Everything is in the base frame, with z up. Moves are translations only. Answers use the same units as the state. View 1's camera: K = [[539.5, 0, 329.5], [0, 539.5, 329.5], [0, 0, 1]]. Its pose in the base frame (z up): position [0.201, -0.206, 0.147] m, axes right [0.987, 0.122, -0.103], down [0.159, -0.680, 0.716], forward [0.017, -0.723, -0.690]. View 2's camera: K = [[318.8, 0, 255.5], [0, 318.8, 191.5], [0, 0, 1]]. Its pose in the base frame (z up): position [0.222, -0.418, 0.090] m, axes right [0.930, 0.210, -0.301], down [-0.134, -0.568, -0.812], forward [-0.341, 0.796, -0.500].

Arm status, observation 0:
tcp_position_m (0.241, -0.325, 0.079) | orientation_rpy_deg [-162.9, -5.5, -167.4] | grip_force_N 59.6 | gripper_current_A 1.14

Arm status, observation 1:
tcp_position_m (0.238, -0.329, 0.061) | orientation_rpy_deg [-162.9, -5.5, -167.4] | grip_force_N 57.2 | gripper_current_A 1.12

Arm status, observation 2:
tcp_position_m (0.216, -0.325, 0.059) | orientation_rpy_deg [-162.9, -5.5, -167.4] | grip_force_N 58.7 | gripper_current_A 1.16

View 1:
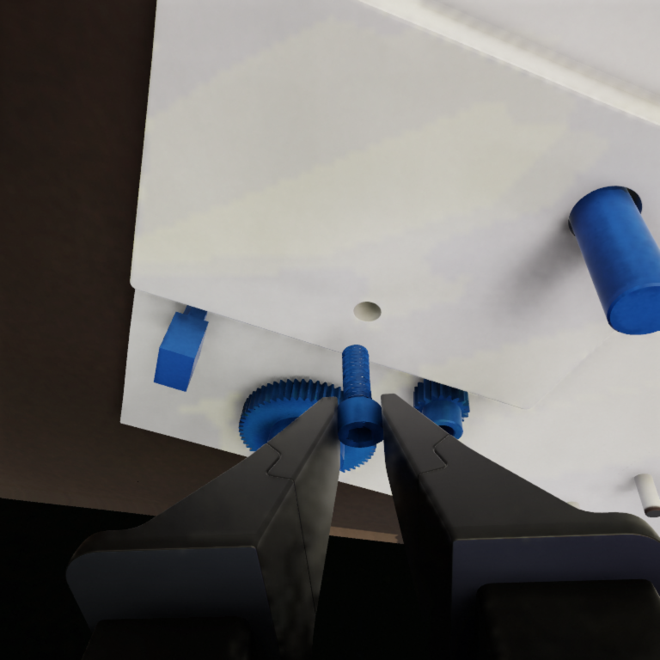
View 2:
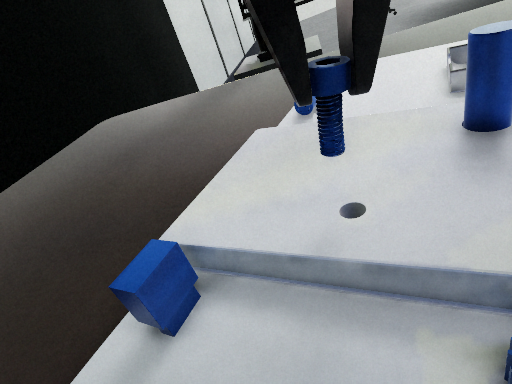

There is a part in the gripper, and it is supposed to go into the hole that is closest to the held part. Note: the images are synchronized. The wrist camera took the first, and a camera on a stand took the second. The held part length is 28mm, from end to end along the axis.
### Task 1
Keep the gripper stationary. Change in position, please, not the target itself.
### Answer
(0.000, 0.000, 0.000)

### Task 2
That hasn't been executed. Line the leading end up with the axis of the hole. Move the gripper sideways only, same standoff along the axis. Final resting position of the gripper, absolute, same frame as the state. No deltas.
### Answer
(0.219, -0.328, 0.059)
